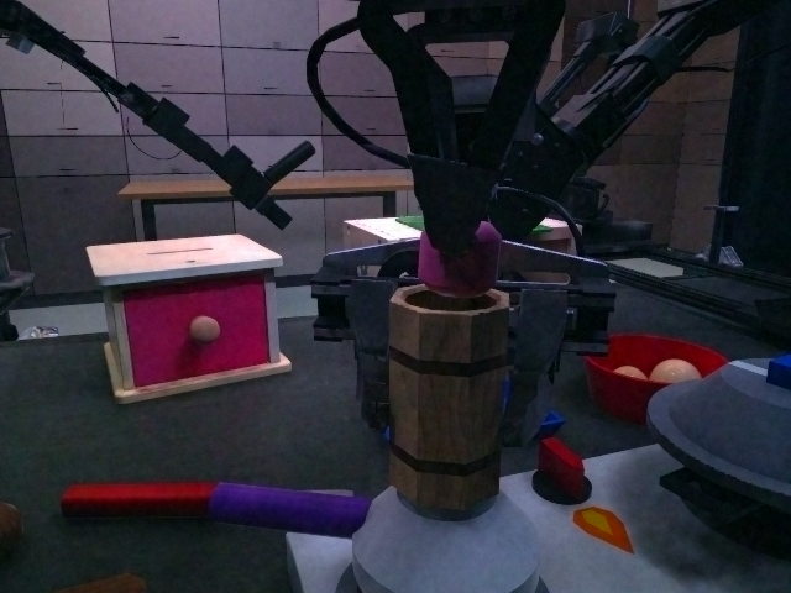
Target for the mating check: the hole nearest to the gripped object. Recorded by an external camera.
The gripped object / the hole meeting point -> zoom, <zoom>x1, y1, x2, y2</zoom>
<zoom>350, 190, 580, 420</zoom>
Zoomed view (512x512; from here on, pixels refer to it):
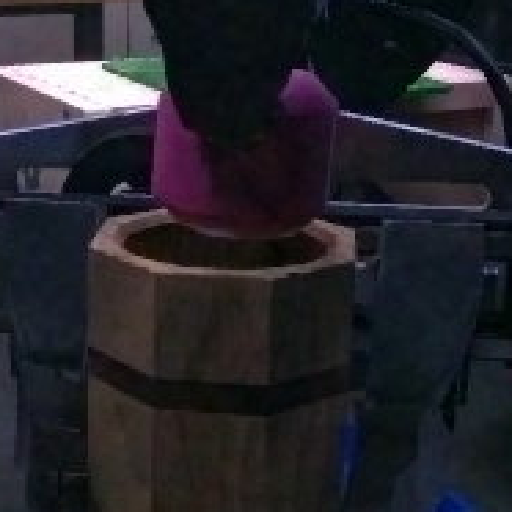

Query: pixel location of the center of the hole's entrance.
(226, 238)

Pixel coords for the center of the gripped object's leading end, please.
(237, 223)

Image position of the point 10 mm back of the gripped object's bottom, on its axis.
(243, 163)

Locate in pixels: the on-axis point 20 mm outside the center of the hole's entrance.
(228, 117)

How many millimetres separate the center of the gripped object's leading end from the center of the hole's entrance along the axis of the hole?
2.7 mm

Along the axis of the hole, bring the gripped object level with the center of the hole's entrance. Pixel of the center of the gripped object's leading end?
(237, 240)

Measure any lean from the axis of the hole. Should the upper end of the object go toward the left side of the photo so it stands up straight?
Yes

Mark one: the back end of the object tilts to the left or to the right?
right

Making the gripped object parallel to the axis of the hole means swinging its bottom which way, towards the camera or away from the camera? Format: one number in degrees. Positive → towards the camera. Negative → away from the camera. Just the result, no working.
0
